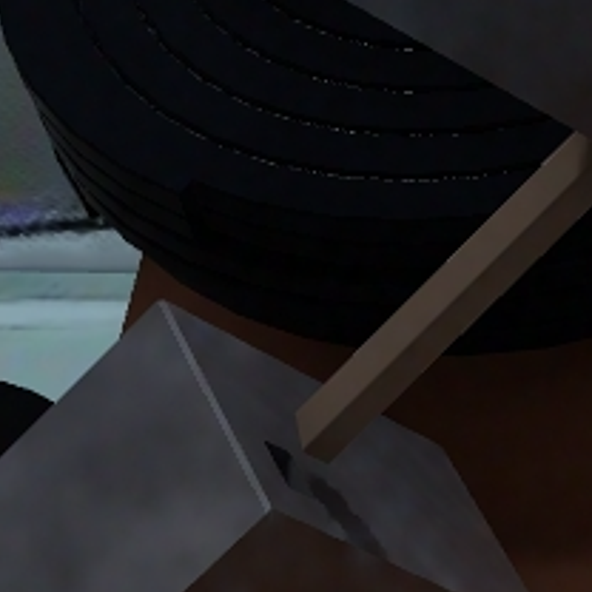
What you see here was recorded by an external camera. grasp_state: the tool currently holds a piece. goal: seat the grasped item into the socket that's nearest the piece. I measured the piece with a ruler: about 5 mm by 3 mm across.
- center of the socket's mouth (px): [289, 470]
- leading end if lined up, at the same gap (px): [308, 452]
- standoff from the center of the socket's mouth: 2 mm
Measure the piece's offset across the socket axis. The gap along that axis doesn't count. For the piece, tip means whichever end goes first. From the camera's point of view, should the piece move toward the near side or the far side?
Toward the near side.
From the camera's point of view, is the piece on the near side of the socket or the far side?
The far side.
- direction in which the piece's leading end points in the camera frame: [-0.60, 0.64, 0.47]
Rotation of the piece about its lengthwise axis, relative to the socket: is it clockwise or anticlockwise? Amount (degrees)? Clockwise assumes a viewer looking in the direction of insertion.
clockwise, 13°
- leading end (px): [312, 438]
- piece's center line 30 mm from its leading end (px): [549, 202]
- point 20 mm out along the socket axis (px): [460, 308]
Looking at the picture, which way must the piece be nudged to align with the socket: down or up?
Down
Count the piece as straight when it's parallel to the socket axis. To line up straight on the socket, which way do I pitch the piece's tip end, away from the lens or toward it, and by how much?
Toward the lens, 11°
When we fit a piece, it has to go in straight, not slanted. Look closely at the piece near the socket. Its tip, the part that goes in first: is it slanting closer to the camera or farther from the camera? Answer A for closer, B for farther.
B
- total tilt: 11°
